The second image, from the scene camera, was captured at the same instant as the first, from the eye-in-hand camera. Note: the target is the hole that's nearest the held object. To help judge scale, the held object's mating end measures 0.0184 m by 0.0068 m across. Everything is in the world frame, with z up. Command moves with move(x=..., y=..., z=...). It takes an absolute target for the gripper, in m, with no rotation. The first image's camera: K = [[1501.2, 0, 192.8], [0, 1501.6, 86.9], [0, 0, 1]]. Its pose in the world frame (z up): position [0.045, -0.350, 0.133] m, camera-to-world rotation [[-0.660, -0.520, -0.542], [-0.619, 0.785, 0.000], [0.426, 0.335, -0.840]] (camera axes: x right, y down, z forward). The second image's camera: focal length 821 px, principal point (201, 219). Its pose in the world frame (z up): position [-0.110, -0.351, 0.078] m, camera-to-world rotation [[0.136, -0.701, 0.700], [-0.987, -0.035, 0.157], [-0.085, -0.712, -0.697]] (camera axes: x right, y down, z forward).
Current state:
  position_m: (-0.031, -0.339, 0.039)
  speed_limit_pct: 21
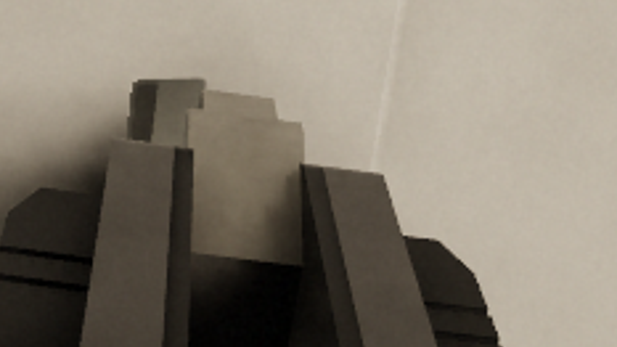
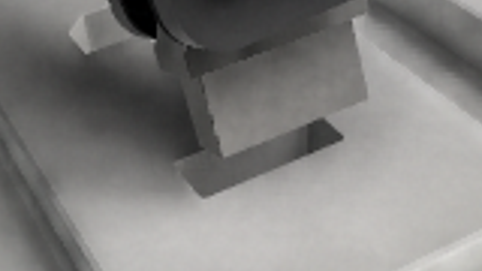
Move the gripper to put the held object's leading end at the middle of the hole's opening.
move(x=-0.029, y=-0.336, z=0.033)

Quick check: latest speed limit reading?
21%

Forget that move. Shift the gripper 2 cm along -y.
move(x=-0.031, y=-0.359, z=0.039)
